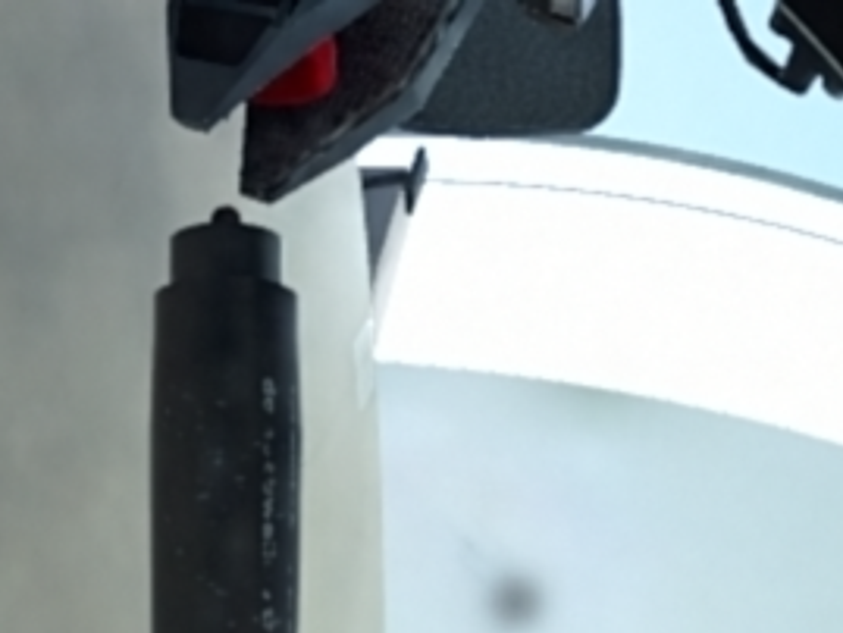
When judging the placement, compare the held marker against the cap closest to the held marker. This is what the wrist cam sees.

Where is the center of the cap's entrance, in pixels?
(266, 72)

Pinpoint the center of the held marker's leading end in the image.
(226, 205)

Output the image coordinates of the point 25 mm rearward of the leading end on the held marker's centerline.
(226, 389)

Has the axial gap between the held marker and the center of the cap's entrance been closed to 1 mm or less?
no

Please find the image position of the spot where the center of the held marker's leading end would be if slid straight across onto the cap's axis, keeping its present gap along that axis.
(252, 217)

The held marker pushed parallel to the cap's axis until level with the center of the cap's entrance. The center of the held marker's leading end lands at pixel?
(241, 58)

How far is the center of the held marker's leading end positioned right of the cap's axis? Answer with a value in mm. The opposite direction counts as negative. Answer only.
-3

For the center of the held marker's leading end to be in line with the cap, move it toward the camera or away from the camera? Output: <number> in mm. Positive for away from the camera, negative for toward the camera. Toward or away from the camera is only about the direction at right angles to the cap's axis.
+3

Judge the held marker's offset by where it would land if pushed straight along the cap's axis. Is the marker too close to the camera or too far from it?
Too close

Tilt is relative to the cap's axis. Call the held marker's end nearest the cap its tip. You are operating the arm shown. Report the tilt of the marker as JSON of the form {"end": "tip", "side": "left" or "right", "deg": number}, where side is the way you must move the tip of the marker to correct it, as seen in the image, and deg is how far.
{"end": "tip", "side": "right", "deg": 5}

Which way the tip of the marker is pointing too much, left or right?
It points too much to the left.

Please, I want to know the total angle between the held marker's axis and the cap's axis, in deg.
5°
